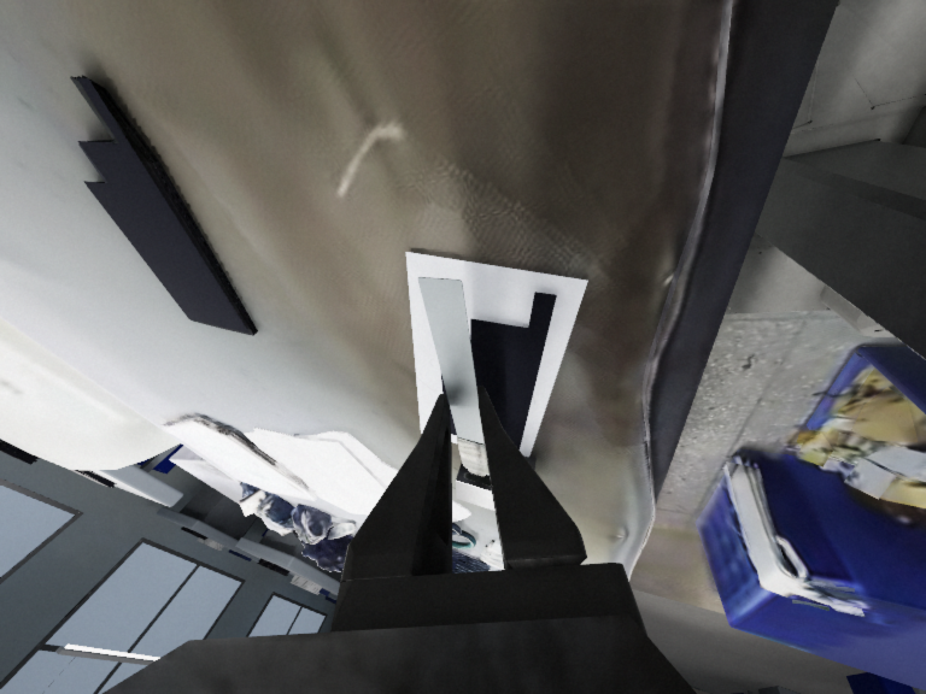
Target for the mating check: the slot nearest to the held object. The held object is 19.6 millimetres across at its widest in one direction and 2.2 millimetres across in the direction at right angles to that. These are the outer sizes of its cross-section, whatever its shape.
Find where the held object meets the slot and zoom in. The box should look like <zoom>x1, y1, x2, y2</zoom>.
<zoom>440, 400, 570, 530</zoom>
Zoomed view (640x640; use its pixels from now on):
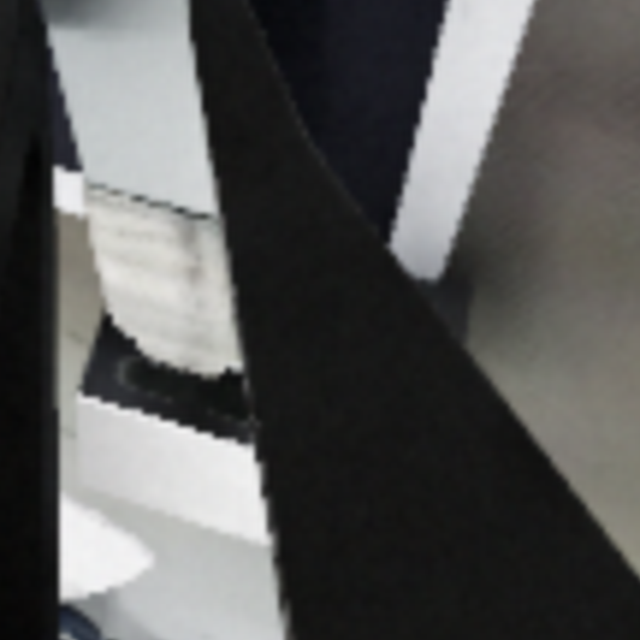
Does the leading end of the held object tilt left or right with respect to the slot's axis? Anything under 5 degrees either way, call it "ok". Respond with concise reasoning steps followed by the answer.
Leading end at [183, 361]
50 mm back along its center line: [145, 168]
If it were straight, that would be at [193, 168]
The difference has a component of 48.3 px left
At about 8.48 px/mm, that's 48.3 / 8.48 = 5.7 mm
Its back end leans asin(5.7 / 50) = 7° that way, so its leading end points right
=> right
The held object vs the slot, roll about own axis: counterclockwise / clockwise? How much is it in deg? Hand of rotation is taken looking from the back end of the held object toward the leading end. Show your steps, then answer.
Across its leading end, its midline runs from [144, 349] to [223, 374]
Matched to the slot, that would run from [143, 352] to [224, 372]
So it's rolled about 3° clockwise
=> 3 degrees clockwise
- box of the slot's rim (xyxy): [124, 359, 268, 424]
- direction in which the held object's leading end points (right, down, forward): [0.12, 0.75, 0.65]
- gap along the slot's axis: 9.1 mm
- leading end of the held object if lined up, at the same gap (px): [197, 363]
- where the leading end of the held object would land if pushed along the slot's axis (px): [182, 390]
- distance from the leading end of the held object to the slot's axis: 2.0 mm
